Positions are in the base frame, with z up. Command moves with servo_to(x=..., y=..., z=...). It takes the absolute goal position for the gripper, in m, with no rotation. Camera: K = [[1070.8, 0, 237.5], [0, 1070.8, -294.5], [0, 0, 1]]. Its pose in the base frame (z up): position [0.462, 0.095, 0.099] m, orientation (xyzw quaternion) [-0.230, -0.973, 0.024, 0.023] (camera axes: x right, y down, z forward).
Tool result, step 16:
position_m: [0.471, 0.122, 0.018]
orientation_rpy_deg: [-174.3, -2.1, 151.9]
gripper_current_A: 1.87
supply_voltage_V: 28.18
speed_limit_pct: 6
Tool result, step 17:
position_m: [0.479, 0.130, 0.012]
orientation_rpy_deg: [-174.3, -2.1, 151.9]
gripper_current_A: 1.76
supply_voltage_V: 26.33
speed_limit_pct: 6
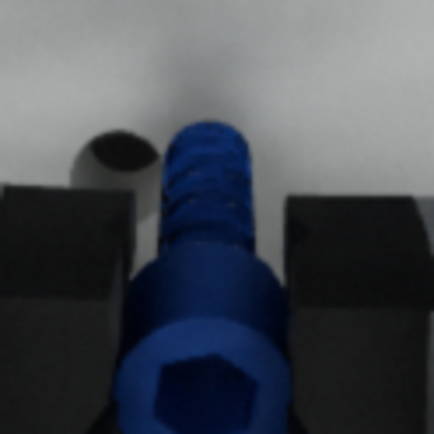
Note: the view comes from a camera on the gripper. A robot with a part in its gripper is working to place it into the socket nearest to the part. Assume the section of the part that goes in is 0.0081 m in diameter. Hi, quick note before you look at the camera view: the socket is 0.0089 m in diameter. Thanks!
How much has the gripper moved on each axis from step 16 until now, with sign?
[0.008, 0.008, -0.006]

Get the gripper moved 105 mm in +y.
servo_to(x=0.479, y=0.235, z=0.012)

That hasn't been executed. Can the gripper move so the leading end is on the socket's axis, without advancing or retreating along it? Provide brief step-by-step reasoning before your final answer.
Now at [0.479, 0.130, 0.012]
Move by [0.009, -0.001, 0.000]
x: 0.479 + 0.009 = 0.488
y: 0.130 - 0.001 = 0.129
z: 0.012 + 0.000 = 0.012
Answer: servo_to(x=0.488, y=0.129, z=0.012)
